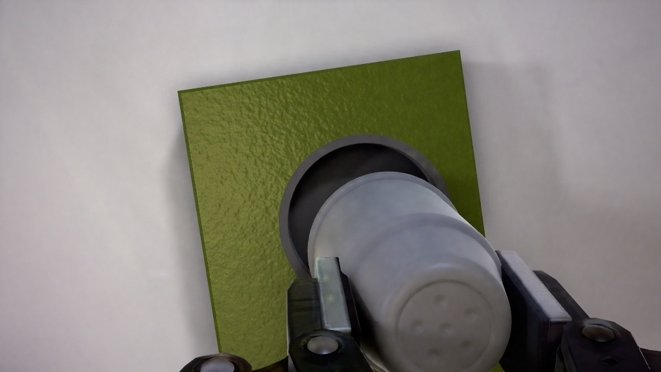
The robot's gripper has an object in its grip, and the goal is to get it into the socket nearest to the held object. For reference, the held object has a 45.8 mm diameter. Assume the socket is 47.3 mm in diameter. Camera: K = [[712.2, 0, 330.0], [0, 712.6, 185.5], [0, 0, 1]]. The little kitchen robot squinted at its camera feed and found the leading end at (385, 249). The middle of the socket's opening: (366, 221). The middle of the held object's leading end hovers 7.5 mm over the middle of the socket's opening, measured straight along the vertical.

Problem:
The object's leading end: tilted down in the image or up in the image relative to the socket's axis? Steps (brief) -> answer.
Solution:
Leading end at (385, 249)
50 mm back along its center line: (422, 298)
If it were straight, that would be at (410, 280)
The difference has a component of 17.9 px down in the image
At about 4.48 px/mm, that's 17.9 / 4.48 = 4.0 mm
Its back end leans asin(4.0 / 50) = 5° that way, so its leading end points up in the image
Final answer: Up

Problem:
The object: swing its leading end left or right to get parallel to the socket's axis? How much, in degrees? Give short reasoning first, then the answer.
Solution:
Leading end at (385, 249)
50 mm back along its center line: (422, 298)
If it were straight, that would be at (410, 280)
The difference has a component of 11.9 px right
At about 4.5 px/mm, that's 11.9 / 4.5 = 2.6 mm
Its back end leans asin(2.6 / 50) = 3° that way, so its leading end points left
Final answer: 3 degrees right

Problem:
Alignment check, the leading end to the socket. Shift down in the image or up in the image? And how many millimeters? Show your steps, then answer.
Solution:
Leading end at (385, 249), socket at (366, 221)
Gap along the axis ≈ 7.5 mm
Pushed straight in, it lands at (383, 245)
Its miss has a component of 24.0 px down in the image
Scale that way ≈ 3.31 px/mm
Offset = 24.0 / 3.31 = 7.3 mm
Final answer: 7.3 mm up
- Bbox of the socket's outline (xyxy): [288, 143, 444, 299]
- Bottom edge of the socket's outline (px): (366, 299)
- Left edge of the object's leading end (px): (307, 250)
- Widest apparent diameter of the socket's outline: 157 px
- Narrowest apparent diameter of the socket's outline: 155 px
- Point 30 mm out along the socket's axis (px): (375, 233)
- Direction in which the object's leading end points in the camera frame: [-0.08, -0.13, 0.99]
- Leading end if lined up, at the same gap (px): (368, 224)
